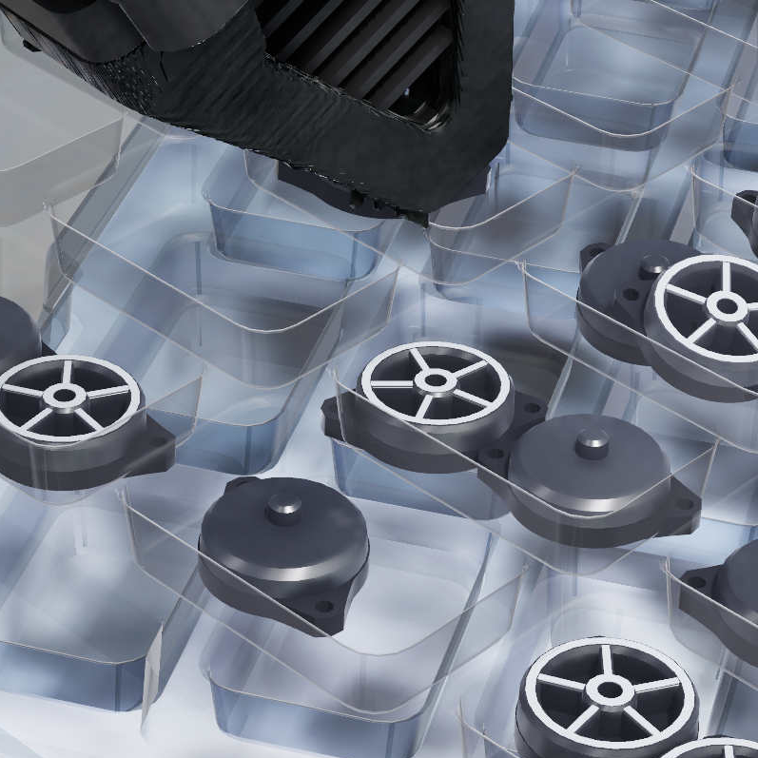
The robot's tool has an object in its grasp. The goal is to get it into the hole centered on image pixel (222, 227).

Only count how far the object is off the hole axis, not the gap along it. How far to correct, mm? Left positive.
19.7 mm

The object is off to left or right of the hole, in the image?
Right

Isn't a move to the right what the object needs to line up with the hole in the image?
No

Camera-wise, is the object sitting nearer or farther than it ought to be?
farther

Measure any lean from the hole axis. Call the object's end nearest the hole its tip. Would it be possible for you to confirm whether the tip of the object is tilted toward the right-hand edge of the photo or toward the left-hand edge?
It is tilted toward the left-hand edge.

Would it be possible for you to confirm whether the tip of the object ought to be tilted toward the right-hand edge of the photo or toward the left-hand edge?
It ought to be tilted toward the right-hand edge.

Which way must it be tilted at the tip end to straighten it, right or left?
right
